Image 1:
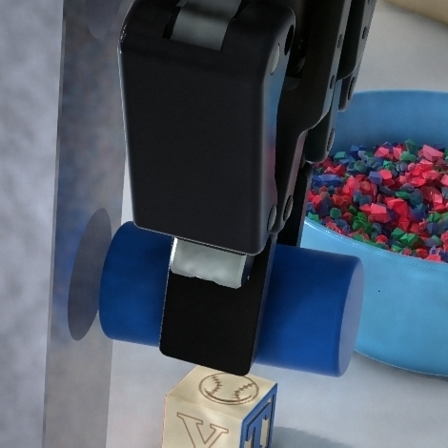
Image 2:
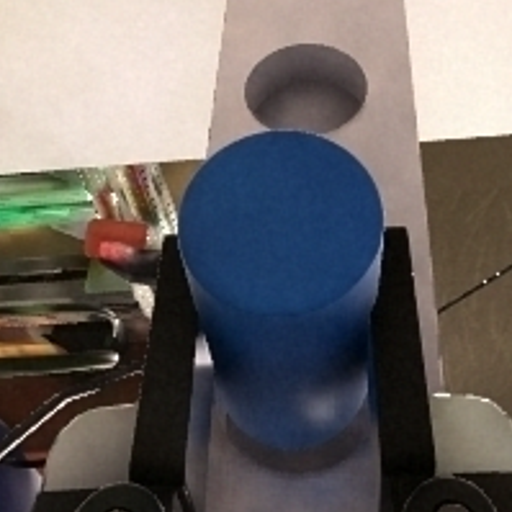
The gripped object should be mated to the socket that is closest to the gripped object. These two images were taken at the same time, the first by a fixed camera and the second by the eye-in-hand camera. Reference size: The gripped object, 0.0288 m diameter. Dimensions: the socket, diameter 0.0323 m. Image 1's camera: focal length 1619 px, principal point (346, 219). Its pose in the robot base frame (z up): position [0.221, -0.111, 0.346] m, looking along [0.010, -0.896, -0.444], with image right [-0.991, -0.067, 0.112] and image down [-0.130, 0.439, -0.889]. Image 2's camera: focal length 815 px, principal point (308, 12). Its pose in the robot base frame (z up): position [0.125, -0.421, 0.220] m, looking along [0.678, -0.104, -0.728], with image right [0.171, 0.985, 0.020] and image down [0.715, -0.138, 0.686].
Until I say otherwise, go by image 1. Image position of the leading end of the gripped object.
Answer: (117, 279)

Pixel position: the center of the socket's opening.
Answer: (90, 274)

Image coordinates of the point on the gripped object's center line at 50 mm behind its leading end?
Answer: (320, 312)

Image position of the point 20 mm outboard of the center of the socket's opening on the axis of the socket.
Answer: (170, 289)

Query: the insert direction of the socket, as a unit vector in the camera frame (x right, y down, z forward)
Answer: [-0.98, -0.18, 0.11]

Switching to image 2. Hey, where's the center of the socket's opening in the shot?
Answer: (298, 384)

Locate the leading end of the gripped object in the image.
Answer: (293, 368)

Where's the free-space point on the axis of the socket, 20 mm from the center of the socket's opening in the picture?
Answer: (290, 337)

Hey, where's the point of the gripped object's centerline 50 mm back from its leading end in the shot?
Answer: (282, 238)

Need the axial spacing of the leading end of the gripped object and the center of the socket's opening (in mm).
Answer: 7 mm

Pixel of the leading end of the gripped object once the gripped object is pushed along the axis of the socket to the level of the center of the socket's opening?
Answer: (295, 383)

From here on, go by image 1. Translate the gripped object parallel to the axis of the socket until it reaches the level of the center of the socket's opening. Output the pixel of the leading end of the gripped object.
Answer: (90, 274)

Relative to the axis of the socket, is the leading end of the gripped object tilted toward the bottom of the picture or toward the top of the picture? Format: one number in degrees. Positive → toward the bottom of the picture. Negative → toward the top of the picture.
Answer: 1

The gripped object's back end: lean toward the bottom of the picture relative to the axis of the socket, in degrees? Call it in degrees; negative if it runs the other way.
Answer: -1

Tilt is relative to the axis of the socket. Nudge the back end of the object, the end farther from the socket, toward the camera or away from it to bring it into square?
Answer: Away from it

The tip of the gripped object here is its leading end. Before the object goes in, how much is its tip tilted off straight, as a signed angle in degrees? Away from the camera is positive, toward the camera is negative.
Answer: +3°

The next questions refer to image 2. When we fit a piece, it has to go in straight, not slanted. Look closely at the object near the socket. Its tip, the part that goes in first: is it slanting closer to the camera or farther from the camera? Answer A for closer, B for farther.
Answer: B

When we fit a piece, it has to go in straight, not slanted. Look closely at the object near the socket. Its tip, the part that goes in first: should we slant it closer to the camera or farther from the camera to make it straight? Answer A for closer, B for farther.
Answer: A
